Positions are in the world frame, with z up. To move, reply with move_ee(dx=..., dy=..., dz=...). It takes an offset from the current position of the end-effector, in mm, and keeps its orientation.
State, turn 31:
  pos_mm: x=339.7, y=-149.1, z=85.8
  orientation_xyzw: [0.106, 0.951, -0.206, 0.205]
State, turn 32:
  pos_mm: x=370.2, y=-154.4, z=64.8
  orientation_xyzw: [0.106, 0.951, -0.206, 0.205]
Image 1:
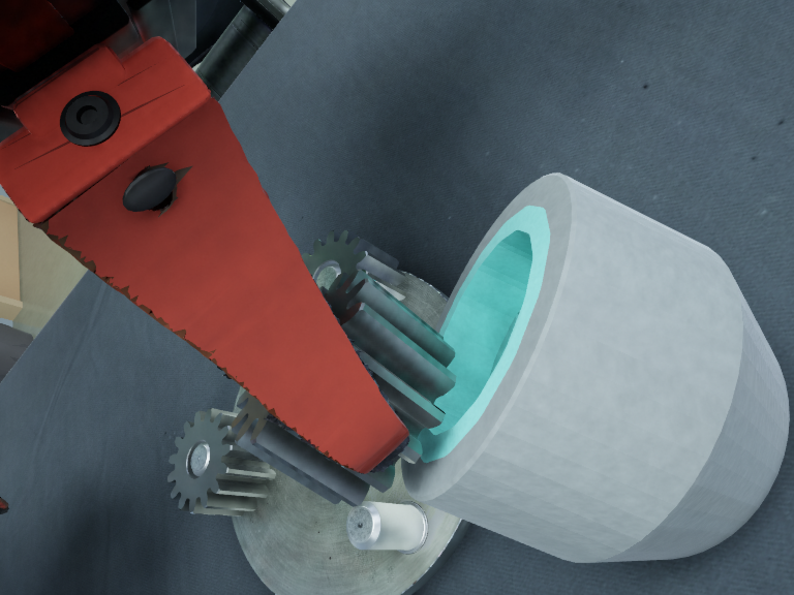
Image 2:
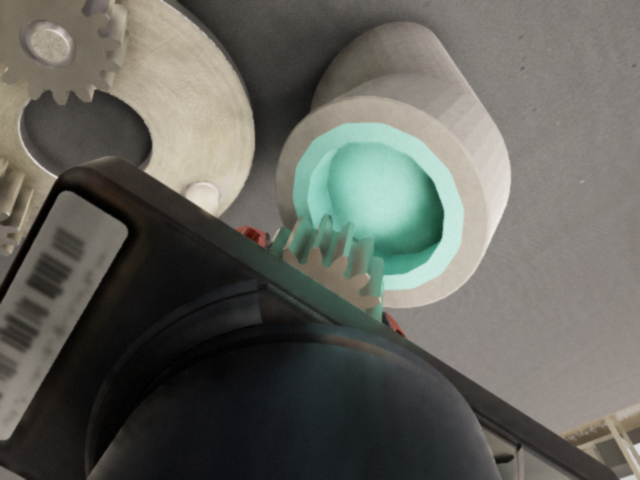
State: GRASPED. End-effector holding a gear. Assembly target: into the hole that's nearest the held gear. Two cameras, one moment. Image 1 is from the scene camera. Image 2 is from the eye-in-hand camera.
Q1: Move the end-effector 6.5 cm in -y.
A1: move_ee(dx=0.0, dy=-65.0, dz=0.0)

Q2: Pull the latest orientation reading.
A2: [0.106, 0.951, -0.206, 0.205]
